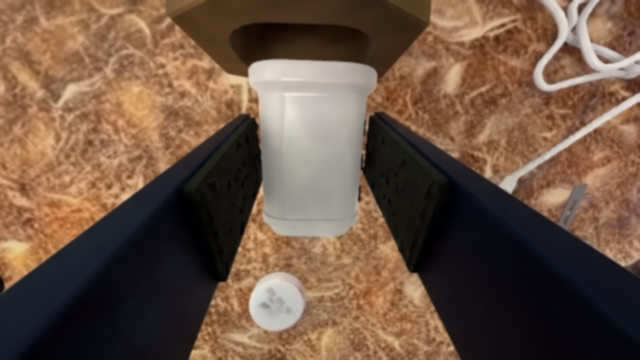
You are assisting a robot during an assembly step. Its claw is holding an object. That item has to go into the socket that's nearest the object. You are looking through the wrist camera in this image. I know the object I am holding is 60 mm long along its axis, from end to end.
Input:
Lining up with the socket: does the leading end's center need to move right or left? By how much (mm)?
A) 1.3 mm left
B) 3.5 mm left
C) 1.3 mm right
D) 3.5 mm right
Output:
B
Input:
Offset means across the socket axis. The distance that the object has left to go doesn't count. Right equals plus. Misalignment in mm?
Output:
3.5 mm
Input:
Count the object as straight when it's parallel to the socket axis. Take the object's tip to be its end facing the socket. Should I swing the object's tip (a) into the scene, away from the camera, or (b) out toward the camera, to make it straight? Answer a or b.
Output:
a
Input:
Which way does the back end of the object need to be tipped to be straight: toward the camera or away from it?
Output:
The back end needs to be tipped toward the camera.
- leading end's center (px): [313, 72]
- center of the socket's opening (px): [303, 56]
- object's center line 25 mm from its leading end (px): [312, 143]
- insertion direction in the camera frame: [0.01, -0.99, -0.11]
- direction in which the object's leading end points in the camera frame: [0.03, -0.97, -0.26]
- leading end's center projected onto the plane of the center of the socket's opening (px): [313, 58]
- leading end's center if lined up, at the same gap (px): [303, 70]
